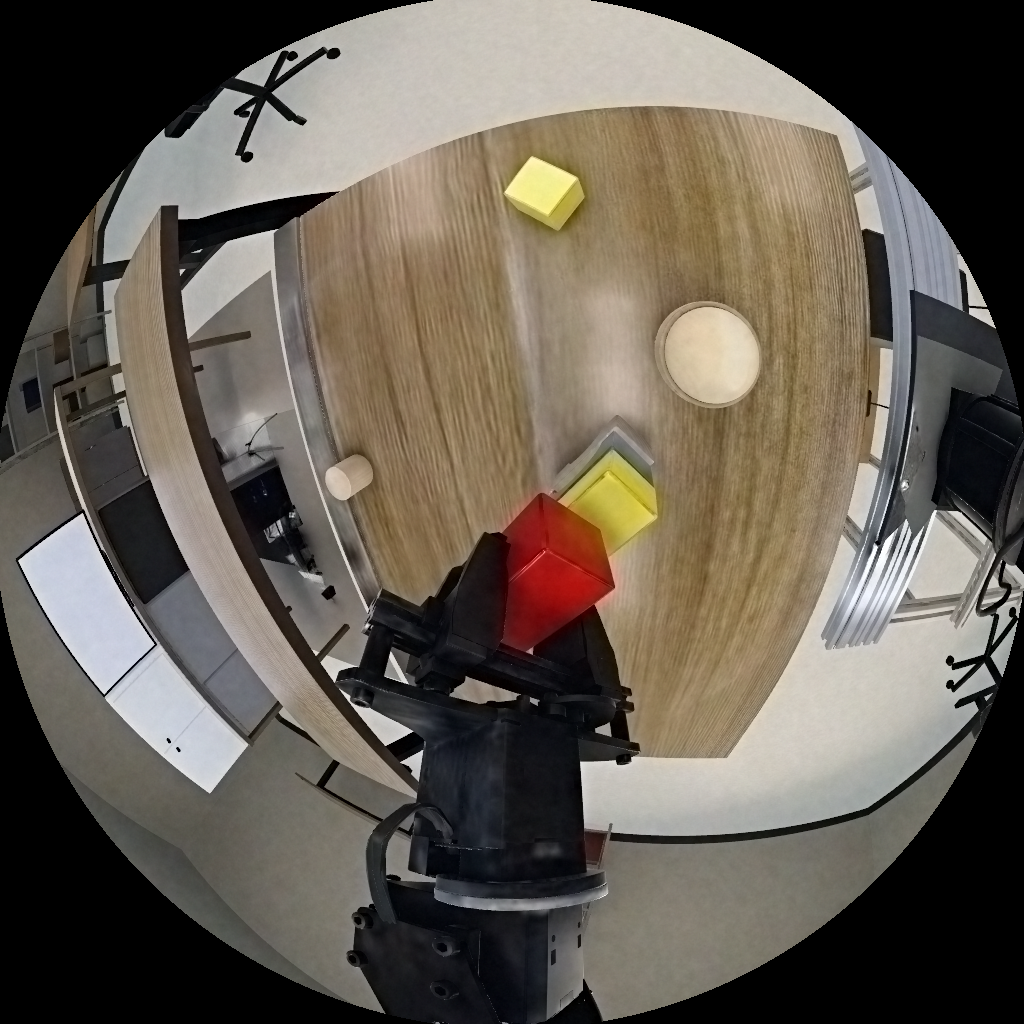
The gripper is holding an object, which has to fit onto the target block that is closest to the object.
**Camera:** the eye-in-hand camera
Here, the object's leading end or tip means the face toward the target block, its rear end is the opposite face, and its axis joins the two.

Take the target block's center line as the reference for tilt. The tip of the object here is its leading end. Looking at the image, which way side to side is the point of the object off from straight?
Left
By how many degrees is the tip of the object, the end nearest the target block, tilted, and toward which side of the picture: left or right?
17° to the left
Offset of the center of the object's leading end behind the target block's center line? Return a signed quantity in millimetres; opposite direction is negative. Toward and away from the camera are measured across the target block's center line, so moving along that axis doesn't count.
10.1
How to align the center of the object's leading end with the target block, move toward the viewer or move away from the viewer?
Toward
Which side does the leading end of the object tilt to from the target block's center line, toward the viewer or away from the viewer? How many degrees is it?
Toward, 4 deg
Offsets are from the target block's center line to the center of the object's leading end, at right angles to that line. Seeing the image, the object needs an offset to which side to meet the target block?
The right
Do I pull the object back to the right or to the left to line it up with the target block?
right
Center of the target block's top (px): (583, 538)
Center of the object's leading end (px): (523, 558)
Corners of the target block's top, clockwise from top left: (514, 555), (608, 467), (660, 518), (561, 594)
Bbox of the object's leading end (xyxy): [454, 489, 602, 608]
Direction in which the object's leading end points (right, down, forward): [0.02, -0.59, 0.81]
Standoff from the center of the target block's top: 14.3 mm
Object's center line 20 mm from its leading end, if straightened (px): (508, 588)
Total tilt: 18 deg
